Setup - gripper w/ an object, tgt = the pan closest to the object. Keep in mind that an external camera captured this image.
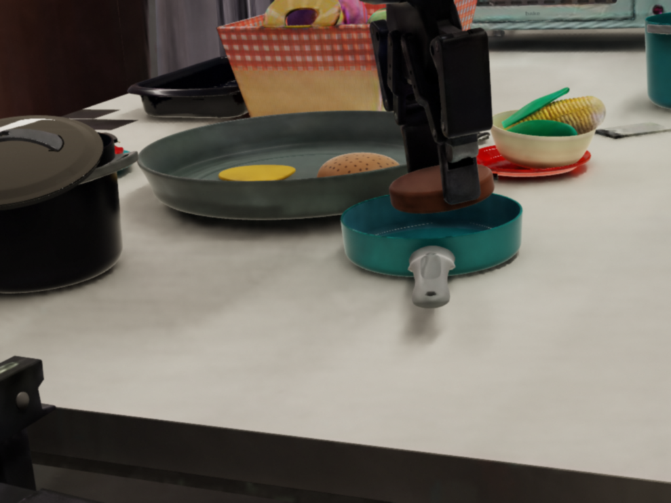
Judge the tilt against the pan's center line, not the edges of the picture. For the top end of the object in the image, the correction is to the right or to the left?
right

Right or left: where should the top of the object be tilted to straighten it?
right

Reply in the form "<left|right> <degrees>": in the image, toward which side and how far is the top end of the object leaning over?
left 6

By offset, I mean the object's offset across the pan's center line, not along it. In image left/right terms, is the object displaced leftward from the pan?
No

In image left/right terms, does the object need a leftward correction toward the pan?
Yes

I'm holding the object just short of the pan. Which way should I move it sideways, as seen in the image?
Left.
